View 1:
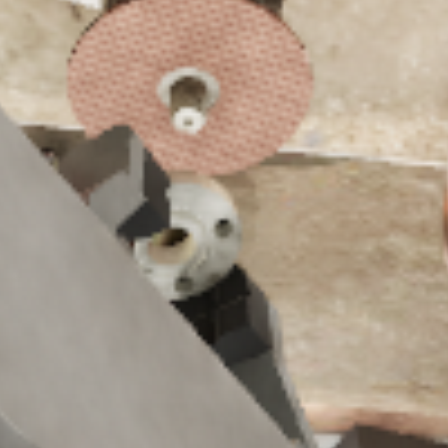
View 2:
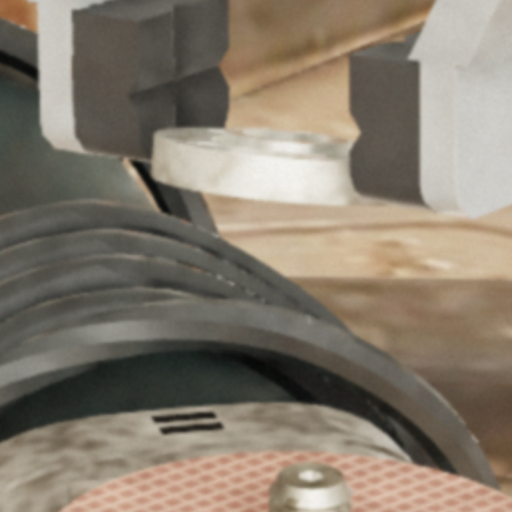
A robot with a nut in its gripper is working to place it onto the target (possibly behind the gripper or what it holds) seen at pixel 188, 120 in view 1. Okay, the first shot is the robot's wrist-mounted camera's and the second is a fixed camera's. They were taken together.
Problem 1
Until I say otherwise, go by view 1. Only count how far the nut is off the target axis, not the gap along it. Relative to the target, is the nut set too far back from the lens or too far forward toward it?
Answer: Too far forward toward the lens, 2.3 mm.
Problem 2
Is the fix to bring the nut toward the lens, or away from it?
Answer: Away from the lens, 2.3 mm.
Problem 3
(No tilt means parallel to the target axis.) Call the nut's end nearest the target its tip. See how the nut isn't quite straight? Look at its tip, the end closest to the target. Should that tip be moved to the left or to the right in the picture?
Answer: Right
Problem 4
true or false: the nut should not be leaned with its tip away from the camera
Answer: true
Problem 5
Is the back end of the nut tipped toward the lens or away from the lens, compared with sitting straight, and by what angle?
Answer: Toward the lens, 13°
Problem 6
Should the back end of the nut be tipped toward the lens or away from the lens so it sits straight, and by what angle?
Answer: Away from the lens, 13°
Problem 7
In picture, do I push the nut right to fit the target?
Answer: Yes
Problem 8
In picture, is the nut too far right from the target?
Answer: No
